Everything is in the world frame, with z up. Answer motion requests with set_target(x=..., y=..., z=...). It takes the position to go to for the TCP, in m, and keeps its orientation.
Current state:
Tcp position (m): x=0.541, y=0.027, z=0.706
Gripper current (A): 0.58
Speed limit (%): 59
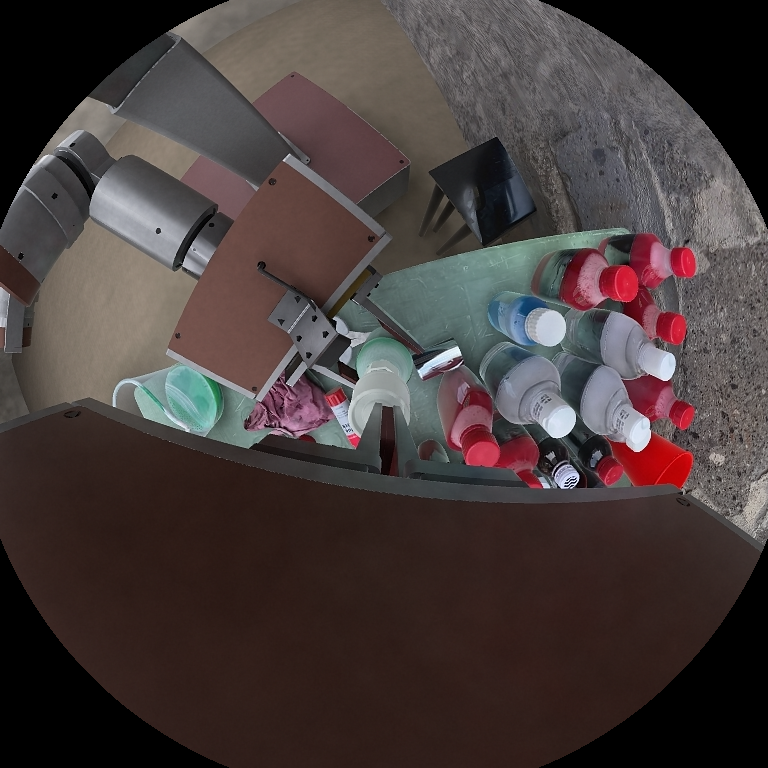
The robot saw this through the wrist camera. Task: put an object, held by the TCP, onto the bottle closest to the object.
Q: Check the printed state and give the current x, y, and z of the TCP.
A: x=0.541, y=0.027, z=0.706
